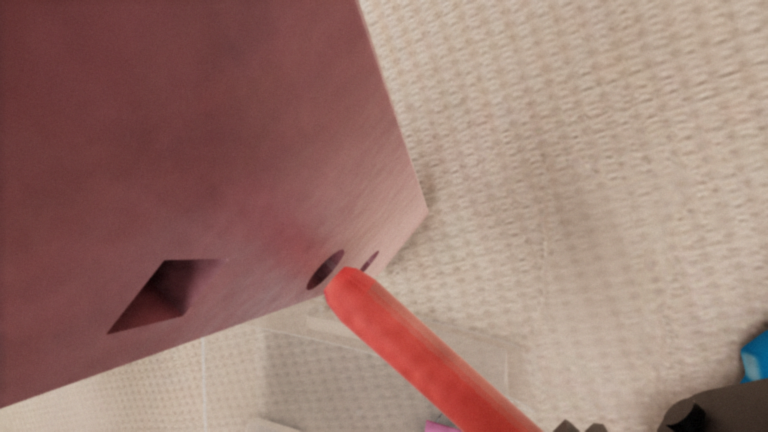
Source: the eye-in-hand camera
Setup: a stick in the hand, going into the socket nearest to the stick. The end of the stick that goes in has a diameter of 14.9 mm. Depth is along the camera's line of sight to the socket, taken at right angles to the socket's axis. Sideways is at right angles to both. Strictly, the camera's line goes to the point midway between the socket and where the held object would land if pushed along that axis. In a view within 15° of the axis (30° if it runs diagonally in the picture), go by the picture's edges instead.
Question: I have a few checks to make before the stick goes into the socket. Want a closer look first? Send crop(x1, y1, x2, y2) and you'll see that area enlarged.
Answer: crop(210, 140, 480, 410)
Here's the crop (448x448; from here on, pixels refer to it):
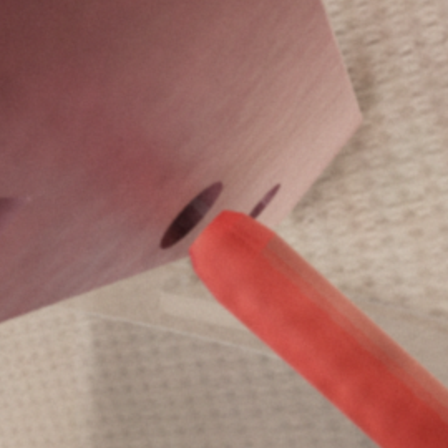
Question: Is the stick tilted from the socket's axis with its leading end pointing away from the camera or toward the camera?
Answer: Toward
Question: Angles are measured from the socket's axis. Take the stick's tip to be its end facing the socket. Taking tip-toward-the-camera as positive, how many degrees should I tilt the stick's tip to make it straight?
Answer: -7 degrees
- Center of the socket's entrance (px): (192, 215)
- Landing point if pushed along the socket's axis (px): (188, 212)
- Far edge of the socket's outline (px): (199, 221)
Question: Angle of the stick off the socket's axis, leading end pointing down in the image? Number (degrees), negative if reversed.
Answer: -1
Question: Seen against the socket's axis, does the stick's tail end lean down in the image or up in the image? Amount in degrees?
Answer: 1 degree down
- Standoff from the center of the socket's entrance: 4.4 mm
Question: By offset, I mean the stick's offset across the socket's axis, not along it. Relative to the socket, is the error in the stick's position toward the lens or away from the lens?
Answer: Toward the lens
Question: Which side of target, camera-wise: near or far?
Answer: Near.
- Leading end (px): (206, 229)
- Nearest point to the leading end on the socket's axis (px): (210, 231)
